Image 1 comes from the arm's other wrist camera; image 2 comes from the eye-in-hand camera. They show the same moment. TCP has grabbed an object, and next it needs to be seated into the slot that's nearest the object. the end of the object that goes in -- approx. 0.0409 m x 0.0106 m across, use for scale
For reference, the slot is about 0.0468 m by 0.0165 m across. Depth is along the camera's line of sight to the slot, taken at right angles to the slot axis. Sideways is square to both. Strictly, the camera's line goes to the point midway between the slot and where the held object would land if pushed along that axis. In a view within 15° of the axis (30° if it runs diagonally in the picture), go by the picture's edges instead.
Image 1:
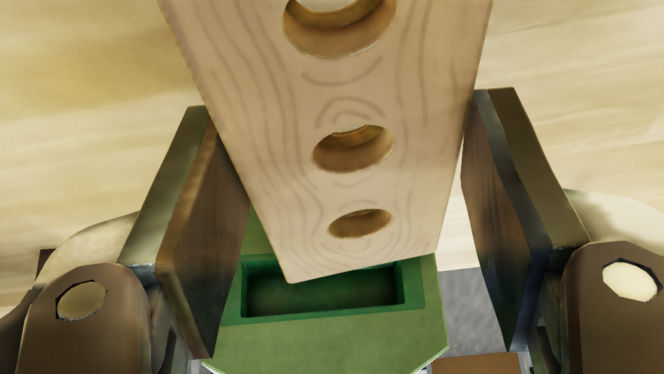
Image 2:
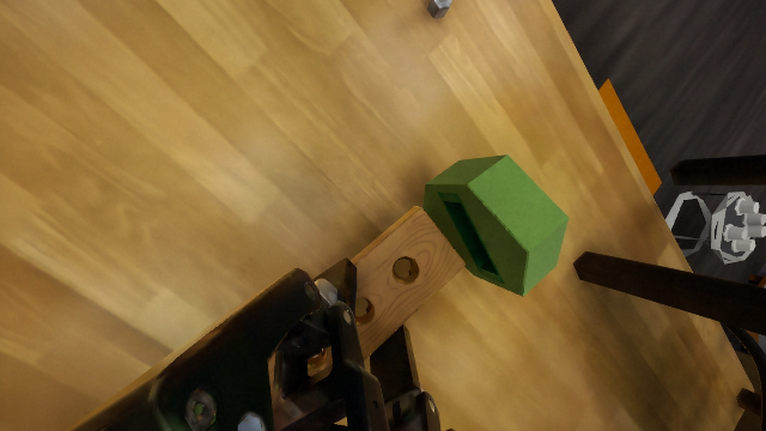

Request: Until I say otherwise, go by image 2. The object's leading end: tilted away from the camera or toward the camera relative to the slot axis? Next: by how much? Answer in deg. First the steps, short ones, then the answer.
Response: If it were straight, the object would be seen about 69° from end-on
It's seen about 75° from end-on
Its back end leans 75 - 69 = 6° away from the camera, so its leading end points toward the camera
So: 6° toward
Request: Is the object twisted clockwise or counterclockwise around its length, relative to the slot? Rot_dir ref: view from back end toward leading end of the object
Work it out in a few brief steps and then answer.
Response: Across its leading end, its midline runs from [420, 204] to [463, 260]
Matched to the slot, that would run from [422, 204] to [461, 260]
So it's rolled about 6° counterclockwise
So: Counterclockwise
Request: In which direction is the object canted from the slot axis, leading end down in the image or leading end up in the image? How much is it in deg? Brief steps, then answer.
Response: Leading end at [442, 233]
50 mm back along its center line: [371, 296]
If it were straight, that would be at [367, 291]
The difference has a component of 6.7 px down in the image
At about 2.02 px/mm, that's 6.7 / 2.02 = 3.3 mm
Its back end leans asin(3.3 / 50) = 4° that way, so its leading end points up in the image
So: 4° up
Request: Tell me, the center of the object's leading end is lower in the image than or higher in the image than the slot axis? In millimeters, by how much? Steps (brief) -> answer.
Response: Leading end at [442, 233], slot at [471, 238]
Gap along the axis ≈ 11.3 mm
Pushed straight in, it lands at [457, 221]
Its miss has a component of 21.1 px up in the image
Scale that way ≈ 1.88 px/mm
Offset = 21.1 / 1.88 = 11.2 mm
So: 11.2 mm higher
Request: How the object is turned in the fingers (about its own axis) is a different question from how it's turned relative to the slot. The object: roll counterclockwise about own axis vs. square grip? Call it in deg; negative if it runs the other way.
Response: 9
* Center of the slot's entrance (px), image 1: [322, 284]
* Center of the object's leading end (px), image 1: [359, 253]
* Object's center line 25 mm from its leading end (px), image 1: [355, 212]
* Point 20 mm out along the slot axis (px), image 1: [323, 262]
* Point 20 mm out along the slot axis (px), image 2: [443, 260]
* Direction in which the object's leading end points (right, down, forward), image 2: [0.75, -0.64, 0.16]
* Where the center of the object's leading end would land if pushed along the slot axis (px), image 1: [356, 266]
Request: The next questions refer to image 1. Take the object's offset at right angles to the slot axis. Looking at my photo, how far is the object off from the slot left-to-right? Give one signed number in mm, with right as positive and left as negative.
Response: +9.1 mm
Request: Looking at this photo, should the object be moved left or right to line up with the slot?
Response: It should be moved left.
